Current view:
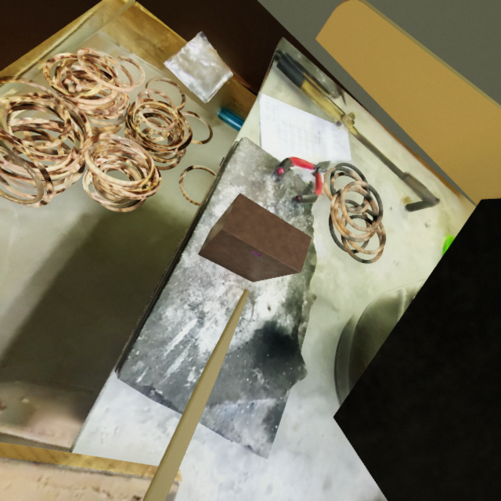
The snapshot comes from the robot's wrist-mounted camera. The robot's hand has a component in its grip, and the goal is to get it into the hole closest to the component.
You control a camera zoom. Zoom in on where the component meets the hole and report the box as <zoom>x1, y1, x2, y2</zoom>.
<zoom>190, 230, 310, 350</zoom>
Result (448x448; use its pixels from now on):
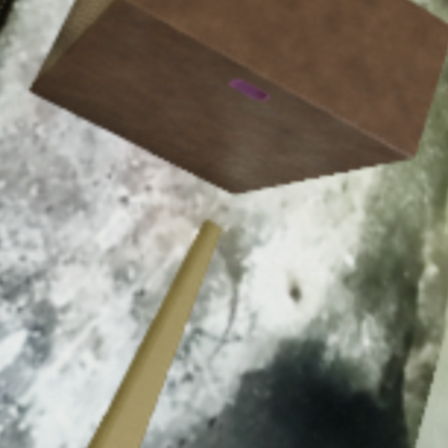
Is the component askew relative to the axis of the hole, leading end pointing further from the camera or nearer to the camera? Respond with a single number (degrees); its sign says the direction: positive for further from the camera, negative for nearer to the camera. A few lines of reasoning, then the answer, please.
If it were straight, the component would be seen about 78° from end-on
It's seen about 75° from end-on
Its tail end leans 78 - 75 = 3° nearer to the camera, so its leading end points further from the camera
Final answer: 3
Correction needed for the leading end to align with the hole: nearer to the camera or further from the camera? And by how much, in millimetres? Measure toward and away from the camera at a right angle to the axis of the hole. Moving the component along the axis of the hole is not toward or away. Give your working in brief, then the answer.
Leading end at (213, 224), hole at (249, 90)
Gap along the axis ≈ 23.3 mm
Pushed straight in, it lands at (269, 80)
Its miss has a component of 16.6 px nearer to the camera
Scale that way ≈ 2.4 px/mm
Offset = 16.6 / 2.4 = 6.9 mm
Final answer: Further, 6.9 mm
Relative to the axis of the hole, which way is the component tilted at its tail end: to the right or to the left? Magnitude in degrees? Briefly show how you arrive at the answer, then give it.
Leading end at (213, 224)
20 mm back along its center line: (151, 362)
If it were straight, that would be at (157, 366)
The difference has a component of 6.8 px to the left
At about 7.72 px/mm, that's 6.8 / 7.72 = 0.9 mm
Its tail end leans asin(0.9 / 20) = 3° that way, so its leading end points to the right
Final answer: Left, 3 degrees
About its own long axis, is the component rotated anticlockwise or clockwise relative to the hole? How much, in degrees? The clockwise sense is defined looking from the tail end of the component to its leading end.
Hard to tell from this view: somewhere between 24 degrees clockwise and 20 degrees anticlockwise. I'd look again from closer, or from another side.
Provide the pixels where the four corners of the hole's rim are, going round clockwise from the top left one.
(229, 84), (240, 79), (269, 95), (258, 100)
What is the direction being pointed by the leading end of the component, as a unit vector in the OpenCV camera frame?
[0.39, -0.82, 0.42]
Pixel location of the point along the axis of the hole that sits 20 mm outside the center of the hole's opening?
(202, 206)
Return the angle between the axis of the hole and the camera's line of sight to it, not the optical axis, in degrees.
69 degrees
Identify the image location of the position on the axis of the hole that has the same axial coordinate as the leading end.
(194, 227)
